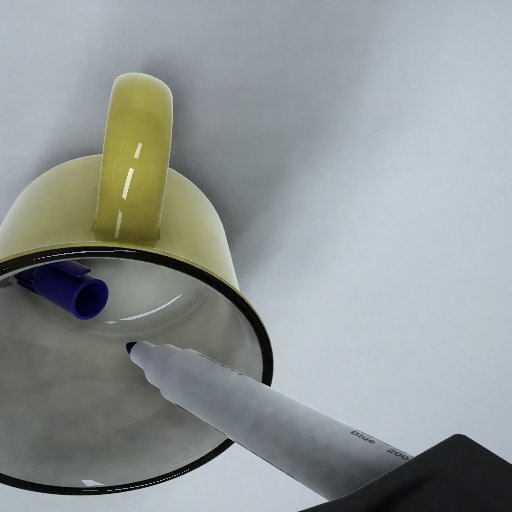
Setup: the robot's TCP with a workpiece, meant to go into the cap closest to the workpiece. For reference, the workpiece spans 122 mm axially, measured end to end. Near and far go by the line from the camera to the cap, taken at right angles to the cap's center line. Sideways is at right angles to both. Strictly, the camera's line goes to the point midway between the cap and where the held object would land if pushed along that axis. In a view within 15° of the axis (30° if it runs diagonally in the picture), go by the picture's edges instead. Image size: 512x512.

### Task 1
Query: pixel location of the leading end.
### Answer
(127, 345)

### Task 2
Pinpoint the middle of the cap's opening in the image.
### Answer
(91, 299)

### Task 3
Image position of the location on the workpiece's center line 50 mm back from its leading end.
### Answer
(233, 403)

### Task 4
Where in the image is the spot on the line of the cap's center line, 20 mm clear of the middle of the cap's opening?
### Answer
(128, 319)

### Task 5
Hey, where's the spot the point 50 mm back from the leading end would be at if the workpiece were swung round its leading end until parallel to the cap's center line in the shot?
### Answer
(251, 416)

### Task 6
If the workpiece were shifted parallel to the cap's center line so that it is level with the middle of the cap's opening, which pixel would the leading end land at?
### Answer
(79, 317)

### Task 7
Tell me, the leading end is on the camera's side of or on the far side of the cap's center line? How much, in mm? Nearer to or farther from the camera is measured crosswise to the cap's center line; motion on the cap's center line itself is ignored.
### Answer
0.0 mm

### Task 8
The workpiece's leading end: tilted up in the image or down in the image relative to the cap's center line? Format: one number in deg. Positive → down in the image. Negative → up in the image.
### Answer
+1

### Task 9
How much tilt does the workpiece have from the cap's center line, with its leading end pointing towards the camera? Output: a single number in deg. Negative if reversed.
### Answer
-13
